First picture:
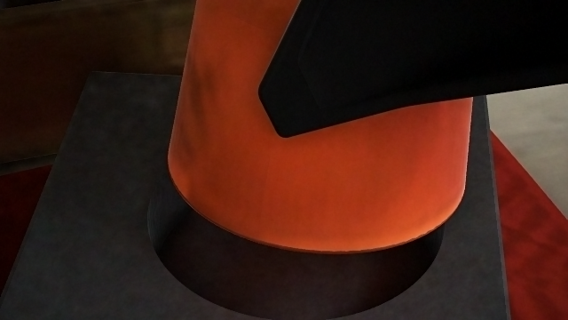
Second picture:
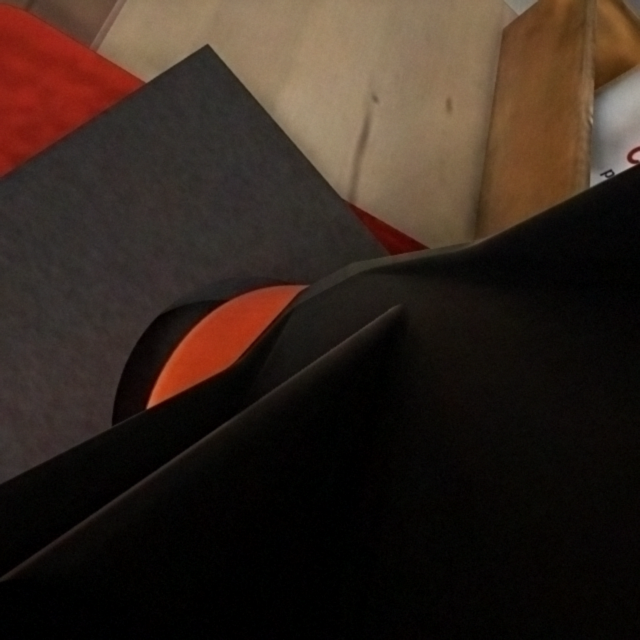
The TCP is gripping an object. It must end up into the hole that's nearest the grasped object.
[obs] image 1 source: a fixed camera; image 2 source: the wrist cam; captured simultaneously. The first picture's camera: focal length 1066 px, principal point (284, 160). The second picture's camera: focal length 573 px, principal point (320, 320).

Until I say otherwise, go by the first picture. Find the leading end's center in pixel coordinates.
(316, 163)

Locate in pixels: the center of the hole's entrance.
(295, 210)

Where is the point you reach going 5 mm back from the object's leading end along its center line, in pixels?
(318, 146)

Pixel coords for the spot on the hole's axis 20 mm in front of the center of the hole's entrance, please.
(296, 148)

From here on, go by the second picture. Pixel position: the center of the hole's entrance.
(274, 426)

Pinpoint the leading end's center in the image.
(304, 451)

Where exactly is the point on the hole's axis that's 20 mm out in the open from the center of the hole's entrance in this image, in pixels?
(321, 416)

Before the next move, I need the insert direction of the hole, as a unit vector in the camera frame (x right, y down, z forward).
[-0.55, 0.25, 0.80]

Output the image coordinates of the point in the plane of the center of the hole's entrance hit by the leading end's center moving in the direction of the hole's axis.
(278, 455)

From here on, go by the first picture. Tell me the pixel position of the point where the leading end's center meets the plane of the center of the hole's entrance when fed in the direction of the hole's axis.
(315, 199)

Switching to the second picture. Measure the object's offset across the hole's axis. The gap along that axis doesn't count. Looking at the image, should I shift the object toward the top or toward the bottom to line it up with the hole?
Shift it toward the top of the image.

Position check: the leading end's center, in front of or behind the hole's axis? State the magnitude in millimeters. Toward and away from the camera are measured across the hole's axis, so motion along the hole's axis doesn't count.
0 mm

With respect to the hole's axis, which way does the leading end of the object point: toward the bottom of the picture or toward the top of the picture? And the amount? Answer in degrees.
up, 7°

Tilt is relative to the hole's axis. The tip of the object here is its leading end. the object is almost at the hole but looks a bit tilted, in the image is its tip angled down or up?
its tip is angled up.

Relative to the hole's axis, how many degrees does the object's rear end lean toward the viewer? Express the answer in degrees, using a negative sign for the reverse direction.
-2

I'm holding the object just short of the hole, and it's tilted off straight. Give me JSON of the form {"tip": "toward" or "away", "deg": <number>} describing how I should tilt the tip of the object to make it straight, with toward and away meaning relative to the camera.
{"tip": "away", "deg": 2}
